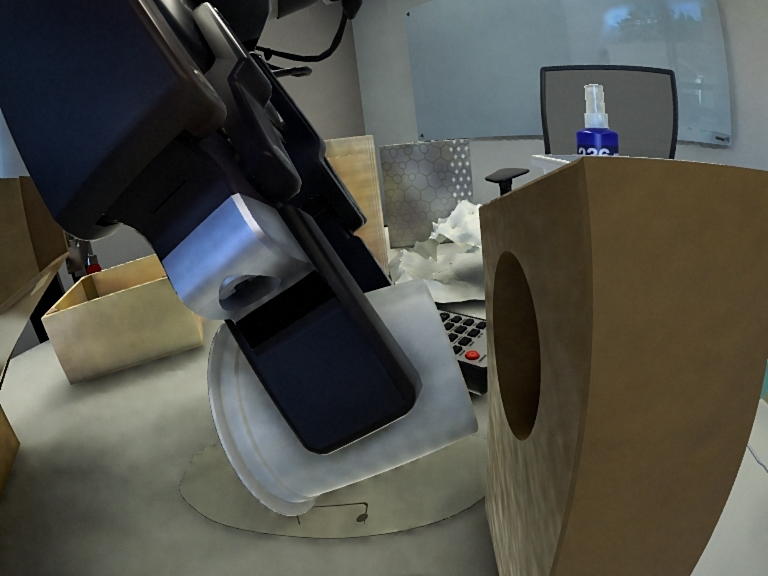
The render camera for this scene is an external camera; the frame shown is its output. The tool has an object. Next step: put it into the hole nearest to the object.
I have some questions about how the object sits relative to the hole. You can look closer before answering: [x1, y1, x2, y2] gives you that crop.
[100, 60, 570, 530]
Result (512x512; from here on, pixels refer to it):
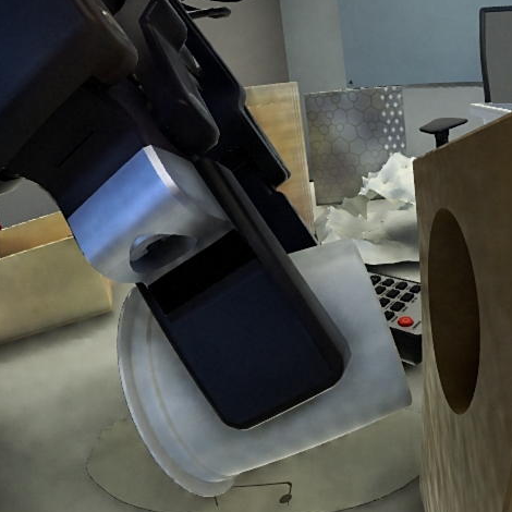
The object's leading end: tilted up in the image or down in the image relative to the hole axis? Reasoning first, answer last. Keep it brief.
Leading end at [382, 319]
30 mm back along its center line: [247, 367]
If it were straight, that would be at [239, 328]
The difference has a component of 38.8 px down in the image
At about 4.66 px/mm, that's 38.8 / 4.66 = 8.3 mm
Its rear end leans asin(8.3 / 30) = 16° that way, so its leading end points up in the image
=> Up
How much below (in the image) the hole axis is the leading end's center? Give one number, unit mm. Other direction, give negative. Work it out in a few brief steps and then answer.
Leading end at [382, 319], hole at [448, 311]
Gap along the axis ≈ 13.9 mm
Pushed straight in, it lands at [448, 313]
Its miss has a component of 2.0 px down in the image
Scale that way ≈ 4.82 px/mm
Offset = 2.0 / 4.82 = 0.4 mm
=> 0.4
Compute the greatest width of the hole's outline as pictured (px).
208
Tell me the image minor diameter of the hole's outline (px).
49
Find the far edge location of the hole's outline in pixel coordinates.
[429, 313]
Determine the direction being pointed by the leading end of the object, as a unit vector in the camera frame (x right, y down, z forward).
[0.93, -0.35, -0.07]
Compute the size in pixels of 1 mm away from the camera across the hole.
1.1
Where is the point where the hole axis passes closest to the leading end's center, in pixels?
[382, 317]
